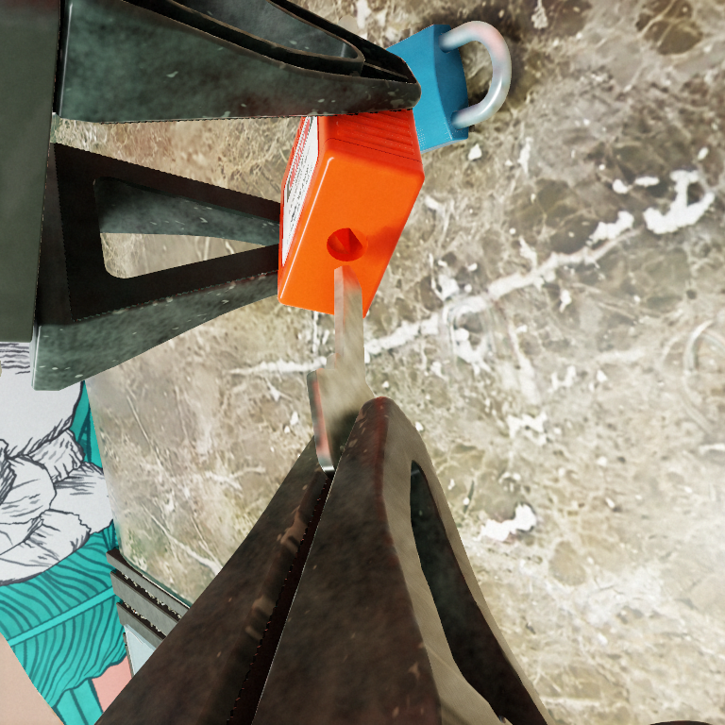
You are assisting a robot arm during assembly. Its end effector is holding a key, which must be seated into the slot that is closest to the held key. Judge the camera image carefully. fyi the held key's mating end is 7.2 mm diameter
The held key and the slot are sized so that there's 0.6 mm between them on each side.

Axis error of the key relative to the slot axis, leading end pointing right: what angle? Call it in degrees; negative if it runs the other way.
+1
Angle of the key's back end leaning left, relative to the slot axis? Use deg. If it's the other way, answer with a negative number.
+1
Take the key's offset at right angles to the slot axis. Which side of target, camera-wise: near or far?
Far.
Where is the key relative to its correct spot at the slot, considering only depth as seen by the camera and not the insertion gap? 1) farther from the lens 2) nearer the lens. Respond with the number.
1
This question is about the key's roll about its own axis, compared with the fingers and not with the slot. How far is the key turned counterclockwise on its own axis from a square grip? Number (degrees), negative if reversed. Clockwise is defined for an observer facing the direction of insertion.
+1
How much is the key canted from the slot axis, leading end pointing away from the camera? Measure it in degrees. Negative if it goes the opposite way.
0
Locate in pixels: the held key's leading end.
[347, 270]
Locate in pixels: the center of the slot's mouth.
[347, 244]
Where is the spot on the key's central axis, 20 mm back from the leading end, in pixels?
[349, 338]
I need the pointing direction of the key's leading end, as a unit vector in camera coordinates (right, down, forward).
[-0.03, -0.70, 0.72]
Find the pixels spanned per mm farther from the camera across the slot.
4.0
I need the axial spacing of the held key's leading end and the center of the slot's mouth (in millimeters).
4.8
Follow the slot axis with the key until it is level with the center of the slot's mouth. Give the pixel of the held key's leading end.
[346, 256]
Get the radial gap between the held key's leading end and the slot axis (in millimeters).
2.9
